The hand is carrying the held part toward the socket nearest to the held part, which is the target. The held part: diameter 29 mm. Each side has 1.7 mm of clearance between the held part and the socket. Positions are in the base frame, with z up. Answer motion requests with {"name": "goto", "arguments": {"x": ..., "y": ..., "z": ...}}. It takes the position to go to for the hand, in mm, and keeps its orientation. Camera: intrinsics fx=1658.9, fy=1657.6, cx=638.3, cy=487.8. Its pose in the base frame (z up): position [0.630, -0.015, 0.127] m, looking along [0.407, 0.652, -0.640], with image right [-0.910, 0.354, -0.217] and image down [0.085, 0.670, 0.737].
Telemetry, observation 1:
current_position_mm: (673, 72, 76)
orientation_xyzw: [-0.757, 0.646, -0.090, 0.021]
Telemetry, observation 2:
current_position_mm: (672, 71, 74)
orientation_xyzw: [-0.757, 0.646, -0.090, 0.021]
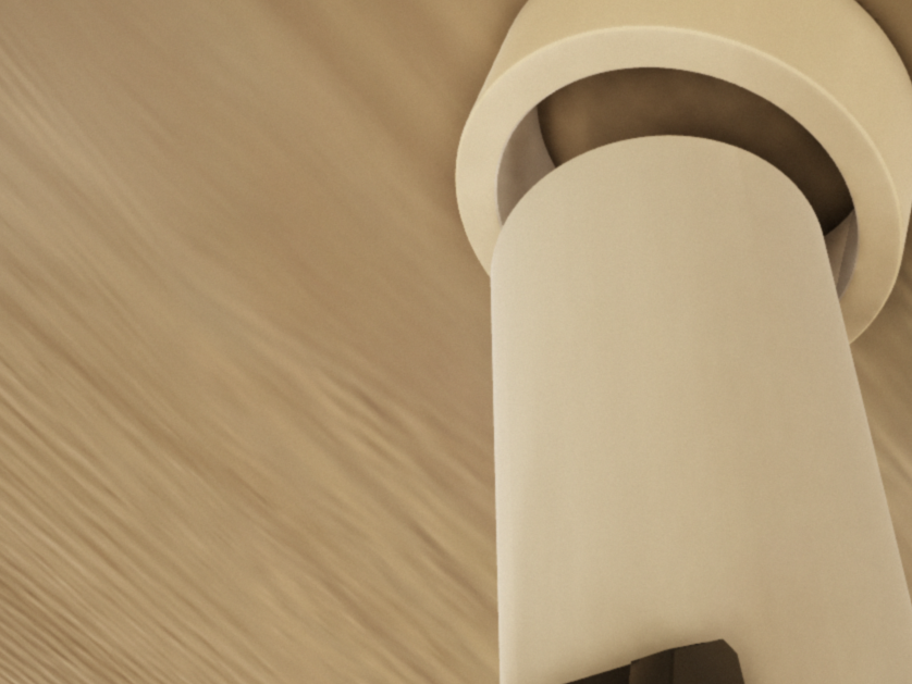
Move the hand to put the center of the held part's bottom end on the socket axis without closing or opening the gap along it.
{"name": "goto", "arguments": {"x": 672, "y": 71, "z": 74}}
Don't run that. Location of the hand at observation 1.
(673, 72, 76)
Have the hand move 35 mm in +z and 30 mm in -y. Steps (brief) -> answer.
Now at (672, 71, 74)
Move by (0, -30, 35)
x: 672 + 0 = 672
y: 71 - 30 = 41
z: 74 + 35 = 109
Final answer: {"name": "goto", "arguments": {"x": 672, "y": 41, "z": 109}}
